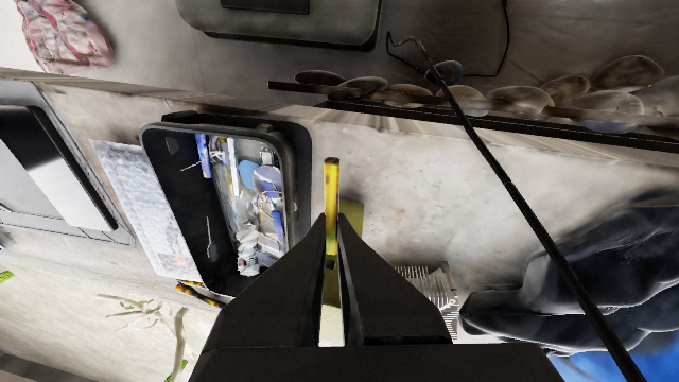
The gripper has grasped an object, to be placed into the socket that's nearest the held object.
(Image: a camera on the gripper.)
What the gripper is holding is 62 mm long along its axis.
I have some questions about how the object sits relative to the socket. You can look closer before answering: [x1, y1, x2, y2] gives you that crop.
[270, 200, 380, 310]
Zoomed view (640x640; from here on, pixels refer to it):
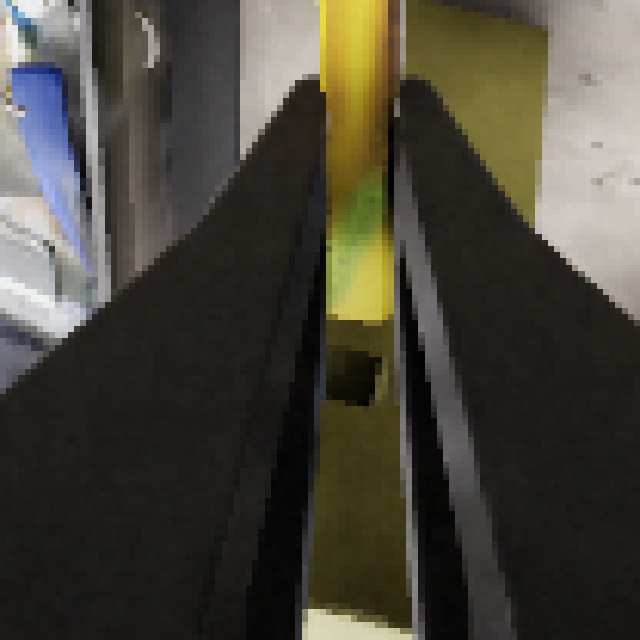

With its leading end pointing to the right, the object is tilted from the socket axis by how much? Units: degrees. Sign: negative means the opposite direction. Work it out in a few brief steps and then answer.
Leading end at [360, 303]
30 mm back along its center line: [361, 78]
If it were straight, that would be at [403, 83]
The difference has a component of 41.9 px to the left
At about 10.49 px/mm, that's 41.9 / 10.49 = 4.0 mm
Its tail end leans asin(4.0 / 30) = 8° that way, so its leading end points to the right
Final answer: 8
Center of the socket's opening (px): [349, 375]
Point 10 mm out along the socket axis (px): [361, 314]
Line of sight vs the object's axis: 43 degrees
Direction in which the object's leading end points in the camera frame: [-0.02, 0.87, 0.50]
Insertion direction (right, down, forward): [-0.16, 0.85, 0.50]
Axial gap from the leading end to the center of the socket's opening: 11.8 mm
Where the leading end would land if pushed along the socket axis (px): [346, 376]
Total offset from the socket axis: 0.3 mm
